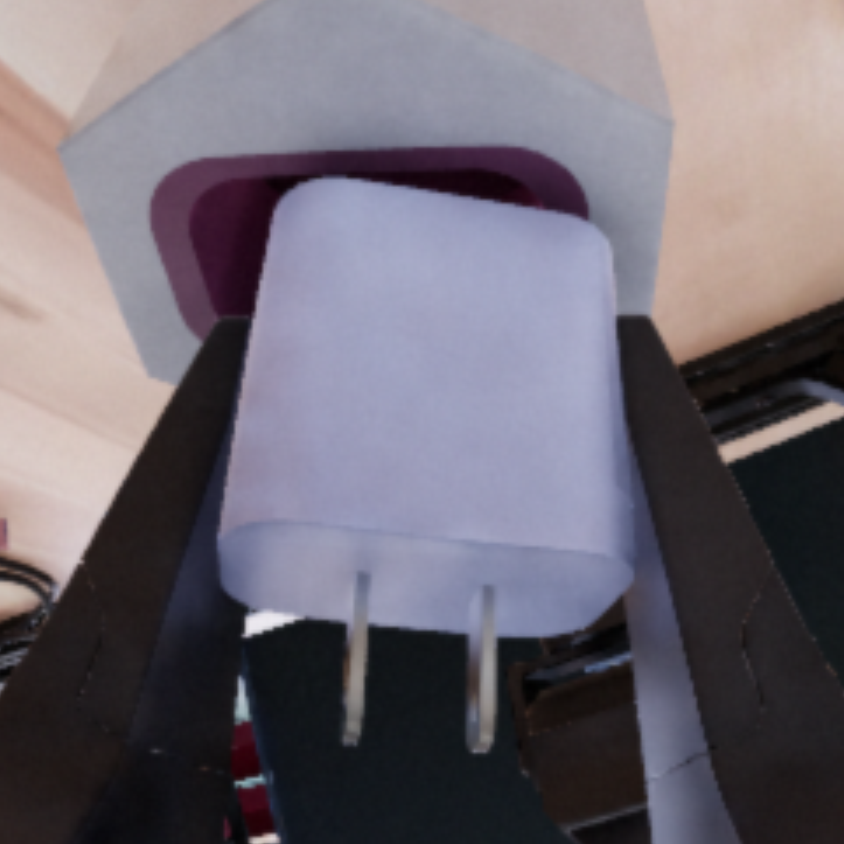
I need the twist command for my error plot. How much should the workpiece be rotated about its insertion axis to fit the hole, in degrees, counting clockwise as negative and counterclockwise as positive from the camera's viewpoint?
15°

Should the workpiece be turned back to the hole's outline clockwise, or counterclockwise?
counterclockwise

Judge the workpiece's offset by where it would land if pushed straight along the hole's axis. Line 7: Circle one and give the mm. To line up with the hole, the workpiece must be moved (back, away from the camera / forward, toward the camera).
Back, away from the camera, 3.3 mm

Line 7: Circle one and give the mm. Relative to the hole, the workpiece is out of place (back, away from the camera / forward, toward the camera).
Forward, toward the camera, 3.3 mm

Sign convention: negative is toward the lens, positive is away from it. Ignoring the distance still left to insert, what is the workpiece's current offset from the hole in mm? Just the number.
-3.3

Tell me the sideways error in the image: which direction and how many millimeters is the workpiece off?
Right, 8.4 mm

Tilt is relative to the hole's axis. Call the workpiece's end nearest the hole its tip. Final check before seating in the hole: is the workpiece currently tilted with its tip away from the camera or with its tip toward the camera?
It is tilted with its tip 7° toward the camera.

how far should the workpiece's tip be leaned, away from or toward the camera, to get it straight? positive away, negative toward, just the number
+7°

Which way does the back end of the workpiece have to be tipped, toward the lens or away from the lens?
Toward the lens

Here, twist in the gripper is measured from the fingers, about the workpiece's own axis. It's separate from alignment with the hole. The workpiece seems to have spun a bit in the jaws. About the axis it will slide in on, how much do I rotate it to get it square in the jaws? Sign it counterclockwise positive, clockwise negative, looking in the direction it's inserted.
13°

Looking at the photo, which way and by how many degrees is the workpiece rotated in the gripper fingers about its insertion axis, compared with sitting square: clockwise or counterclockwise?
clockwise, 13°
